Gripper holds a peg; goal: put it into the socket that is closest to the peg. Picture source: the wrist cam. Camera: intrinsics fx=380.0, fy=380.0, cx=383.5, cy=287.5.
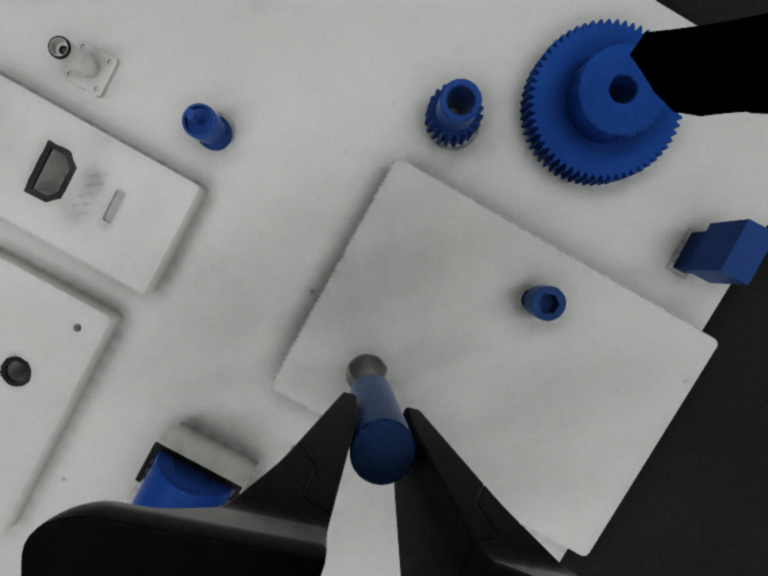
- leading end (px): [370, 394]
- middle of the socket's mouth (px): [366, 374]
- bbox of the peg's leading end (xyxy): [349, 373, 392, 416]
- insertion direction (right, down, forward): [0.00, -0.06, 1.00]
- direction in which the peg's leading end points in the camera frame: [-0.09, 0.01, 1.00]
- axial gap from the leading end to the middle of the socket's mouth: 13.7 mm
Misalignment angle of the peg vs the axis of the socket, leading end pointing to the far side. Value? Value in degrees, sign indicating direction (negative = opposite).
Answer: 5
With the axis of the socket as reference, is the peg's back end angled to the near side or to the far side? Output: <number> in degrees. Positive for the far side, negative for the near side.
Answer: -5
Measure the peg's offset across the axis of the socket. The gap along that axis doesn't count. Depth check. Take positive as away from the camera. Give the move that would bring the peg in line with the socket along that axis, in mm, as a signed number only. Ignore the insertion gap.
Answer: -3.3
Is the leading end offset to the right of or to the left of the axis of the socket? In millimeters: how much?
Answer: right, 2.5 mm
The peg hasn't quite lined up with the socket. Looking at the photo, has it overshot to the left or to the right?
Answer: It has overshot to the right.
